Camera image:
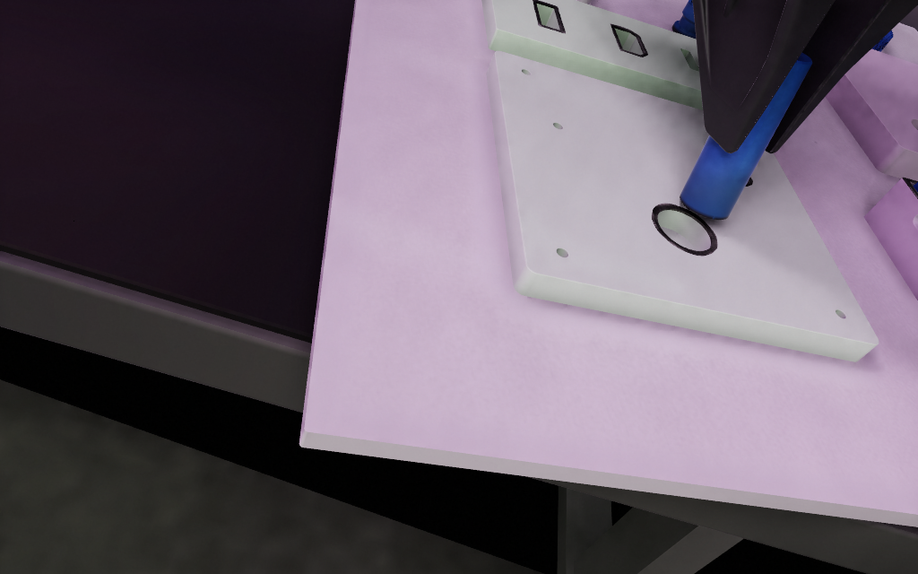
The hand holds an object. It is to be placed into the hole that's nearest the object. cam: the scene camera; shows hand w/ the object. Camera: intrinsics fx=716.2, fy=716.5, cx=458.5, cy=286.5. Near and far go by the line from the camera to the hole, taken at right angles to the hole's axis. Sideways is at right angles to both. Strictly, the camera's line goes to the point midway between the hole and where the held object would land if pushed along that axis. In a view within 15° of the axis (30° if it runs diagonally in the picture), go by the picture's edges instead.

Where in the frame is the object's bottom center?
(703, 206)
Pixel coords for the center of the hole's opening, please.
(684, 229)
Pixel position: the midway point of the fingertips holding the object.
(736, 141)
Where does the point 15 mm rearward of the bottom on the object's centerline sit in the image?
(725, 164)
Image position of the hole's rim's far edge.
(694, 216)
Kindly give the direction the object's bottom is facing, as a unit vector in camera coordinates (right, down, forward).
[-0.24, 0.78, 0.57]
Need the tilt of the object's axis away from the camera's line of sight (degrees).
68 degrees
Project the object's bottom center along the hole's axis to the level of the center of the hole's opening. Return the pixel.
(699, 212)
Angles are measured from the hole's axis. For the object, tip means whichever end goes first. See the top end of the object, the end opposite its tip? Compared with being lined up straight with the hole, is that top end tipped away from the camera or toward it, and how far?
Away from the camera, 6 degrees.
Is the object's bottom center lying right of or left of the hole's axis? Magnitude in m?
Right, 0.0004 m
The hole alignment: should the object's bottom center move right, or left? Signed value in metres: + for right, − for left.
-0.0004
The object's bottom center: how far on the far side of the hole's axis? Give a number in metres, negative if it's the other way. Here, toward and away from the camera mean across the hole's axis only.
0.0131
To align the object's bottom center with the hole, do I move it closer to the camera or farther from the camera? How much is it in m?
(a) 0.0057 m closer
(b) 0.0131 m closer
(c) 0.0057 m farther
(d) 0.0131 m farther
b
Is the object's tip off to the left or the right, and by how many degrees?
The right, 9°
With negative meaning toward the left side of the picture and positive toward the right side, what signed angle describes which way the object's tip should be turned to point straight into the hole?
-9°
